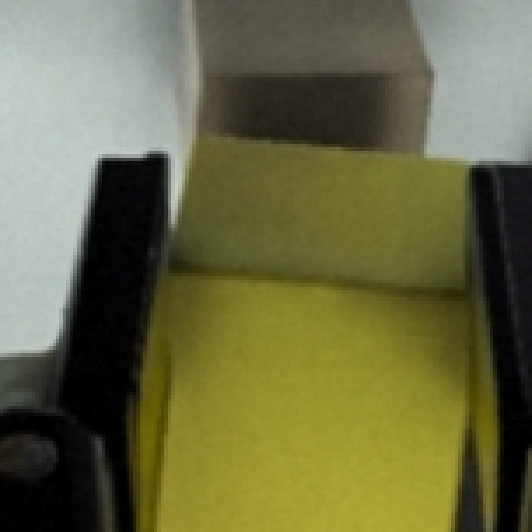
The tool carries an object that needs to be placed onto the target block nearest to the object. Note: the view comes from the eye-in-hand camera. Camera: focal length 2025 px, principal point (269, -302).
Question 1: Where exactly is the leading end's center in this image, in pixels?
(319, 270)

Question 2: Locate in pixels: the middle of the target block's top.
(311, 155)

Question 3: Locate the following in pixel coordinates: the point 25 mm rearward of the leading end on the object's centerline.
(319, 402)

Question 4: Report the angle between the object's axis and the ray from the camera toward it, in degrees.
29 deg

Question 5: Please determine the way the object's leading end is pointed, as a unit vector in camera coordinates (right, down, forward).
[0.02, -0.23, 0.97]

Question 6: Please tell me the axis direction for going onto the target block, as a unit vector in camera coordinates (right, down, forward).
[-0.13, -0.37, 0.92]

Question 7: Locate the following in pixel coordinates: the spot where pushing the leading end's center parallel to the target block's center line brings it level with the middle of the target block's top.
(294, 169)

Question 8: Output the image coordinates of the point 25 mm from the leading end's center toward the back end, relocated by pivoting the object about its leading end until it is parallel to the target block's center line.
(359, 436)

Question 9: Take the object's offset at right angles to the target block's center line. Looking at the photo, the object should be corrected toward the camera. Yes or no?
Yes

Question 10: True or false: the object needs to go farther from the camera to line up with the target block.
False

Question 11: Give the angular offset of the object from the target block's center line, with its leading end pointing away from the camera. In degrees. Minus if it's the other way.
11

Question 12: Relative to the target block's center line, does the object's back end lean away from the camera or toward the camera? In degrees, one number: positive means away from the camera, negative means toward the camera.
-11

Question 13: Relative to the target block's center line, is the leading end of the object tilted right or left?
right

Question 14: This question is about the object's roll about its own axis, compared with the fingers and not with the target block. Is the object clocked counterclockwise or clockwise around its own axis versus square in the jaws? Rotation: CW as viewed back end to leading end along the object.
clockwise

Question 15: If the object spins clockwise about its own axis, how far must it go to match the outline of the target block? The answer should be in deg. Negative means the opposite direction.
-1

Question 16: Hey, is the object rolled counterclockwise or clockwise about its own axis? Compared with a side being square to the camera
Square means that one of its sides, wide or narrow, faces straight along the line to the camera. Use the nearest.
clockwise

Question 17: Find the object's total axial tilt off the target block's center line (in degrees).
13 deg
